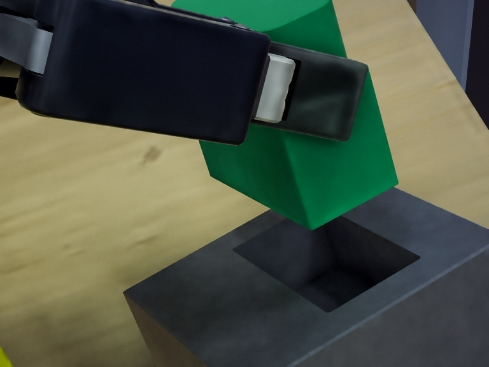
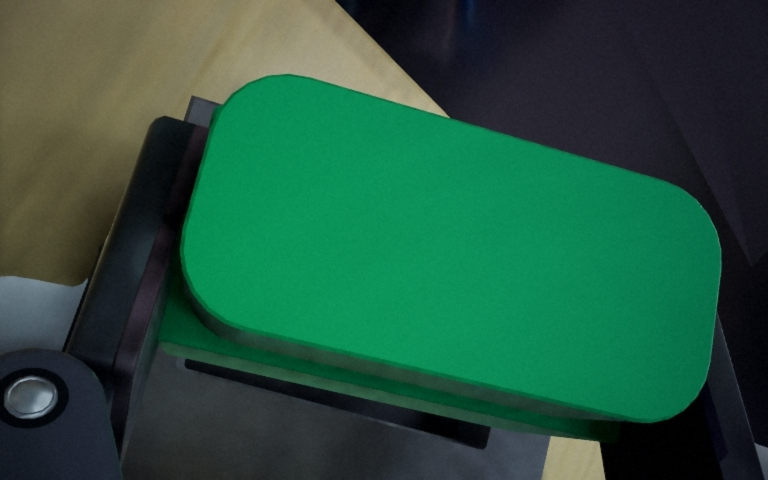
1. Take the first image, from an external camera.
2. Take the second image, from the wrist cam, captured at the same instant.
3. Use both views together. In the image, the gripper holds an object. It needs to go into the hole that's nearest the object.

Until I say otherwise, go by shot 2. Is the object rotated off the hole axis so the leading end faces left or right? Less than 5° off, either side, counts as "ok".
ok
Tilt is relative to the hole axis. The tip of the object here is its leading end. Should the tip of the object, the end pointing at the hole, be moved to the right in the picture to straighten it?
Yes
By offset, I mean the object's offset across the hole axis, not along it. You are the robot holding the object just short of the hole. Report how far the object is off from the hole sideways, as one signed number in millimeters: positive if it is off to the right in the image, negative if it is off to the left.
-1.7 mm
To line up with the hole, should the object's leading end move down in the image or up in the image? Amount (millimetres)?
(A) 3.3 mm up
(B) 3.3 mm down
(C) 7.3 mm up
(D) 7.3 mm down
B
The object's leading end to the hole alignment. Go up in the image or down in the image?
down
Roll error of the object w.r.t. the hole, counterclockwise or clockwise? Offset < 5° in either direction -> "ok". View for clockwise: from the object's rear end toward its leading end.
ok
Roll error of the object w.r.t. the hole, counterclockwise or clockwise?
counterclockwise
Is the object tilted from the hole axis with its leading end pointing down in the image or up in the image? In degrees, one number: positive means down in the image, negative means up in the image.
+2.2
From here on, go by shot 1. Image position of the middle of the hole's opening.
(321, 253)
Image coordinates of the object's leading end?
(299, 179)
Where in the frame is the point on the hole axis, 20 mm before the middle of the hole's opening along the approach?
(300, 197)
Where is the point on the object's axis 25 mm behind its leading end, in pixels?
(277, 105)
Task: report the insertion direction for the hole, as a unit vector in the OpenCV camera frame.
[0.33, 0.86, 0.39]
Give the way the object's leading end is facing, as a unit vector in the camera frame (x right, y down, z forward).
[0.28, 0.87, 0.41]
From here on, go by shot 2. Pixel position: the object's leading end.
(364, 306)
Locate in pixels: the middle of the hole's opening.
(355, 330)
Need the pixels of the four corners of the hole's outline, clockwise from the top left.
(224, 208), (521, 295), (485, 450), (174, 368)
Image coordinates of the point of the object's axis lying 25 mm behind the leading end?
(398, 288)
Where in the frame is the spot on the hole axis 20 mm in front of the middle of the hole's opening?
(370, 326)
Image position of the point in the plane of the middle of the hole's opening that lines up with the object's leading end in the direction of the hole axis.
(347, 313)
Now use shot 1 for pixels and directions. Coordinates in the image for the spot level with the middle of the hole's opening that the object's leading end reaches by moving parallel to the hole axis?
(324, 246)
